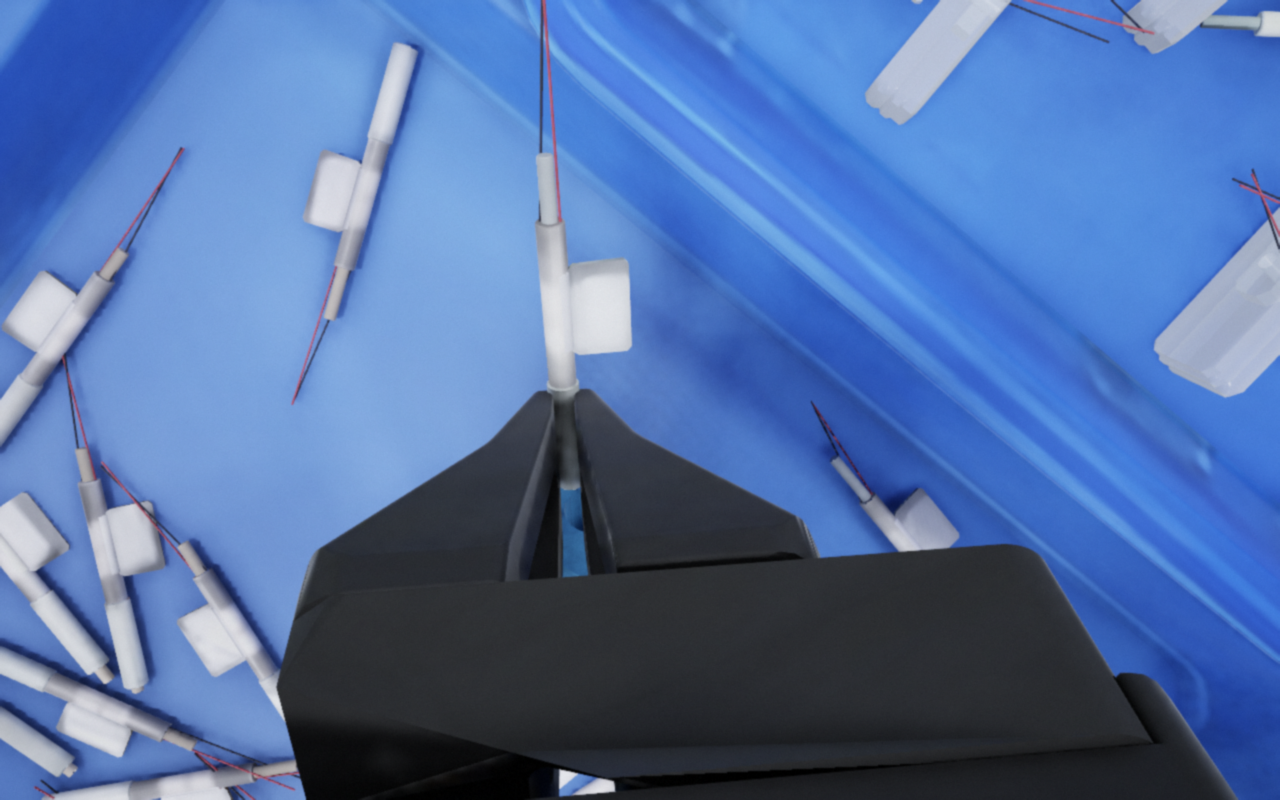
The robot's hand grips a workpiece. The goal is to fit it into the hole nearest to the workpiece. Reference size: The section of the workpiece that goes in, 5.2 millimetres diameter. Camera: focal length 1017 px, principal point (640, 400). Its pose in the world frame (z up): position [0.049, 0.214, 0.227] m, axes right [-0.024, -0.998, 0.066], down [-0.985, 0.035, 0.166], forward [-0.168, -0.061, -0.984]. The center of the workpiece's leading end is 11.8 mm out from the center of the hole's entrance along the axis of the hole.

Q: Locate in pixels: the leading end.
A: (570, 482)
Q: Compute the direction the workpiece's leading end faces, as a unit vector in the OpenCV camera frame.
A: [0.03, 0.85, 0.53]
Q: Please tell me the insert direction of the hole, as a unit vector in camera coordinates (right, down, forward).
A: [0.00, 0.71, 0.70]
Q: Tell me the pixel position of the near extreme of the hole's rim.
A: (596, 532)
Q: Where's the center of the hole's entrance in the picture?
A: (594, 508)
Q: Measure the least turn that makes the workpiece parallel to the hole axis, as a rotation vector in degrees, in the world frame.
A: [0, -13, 0]
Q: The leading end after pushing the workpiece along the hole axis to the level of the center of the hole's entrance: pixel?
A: (574, 525)
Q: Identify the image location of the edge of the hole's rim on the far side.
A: (592, 485)
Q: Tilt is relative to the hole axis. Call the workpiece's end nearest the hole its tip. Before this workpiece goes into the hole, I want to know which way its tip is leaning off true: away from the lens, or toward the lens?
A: Toward the lens
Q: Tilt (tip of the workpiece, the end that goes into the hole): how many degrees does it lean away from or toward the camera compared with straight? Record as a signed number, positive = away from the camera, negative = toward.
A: -13°
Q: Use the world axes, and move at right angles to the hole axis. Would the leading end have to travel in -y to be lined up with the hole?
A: Yes
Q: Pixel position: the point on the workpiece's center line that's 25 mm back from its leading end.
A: (561, 356)
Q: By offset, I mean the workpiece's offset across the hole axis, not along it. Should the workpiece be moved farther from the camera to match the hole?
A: Yes
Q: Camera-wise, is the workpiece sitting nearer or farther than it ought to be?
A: nearer
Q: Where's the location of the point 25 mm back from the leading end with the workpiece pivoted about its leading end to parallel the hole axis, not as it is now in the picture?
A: (562, 376)
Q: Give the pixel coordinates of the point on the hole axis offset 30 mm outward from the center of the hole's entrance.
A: (588, 391)
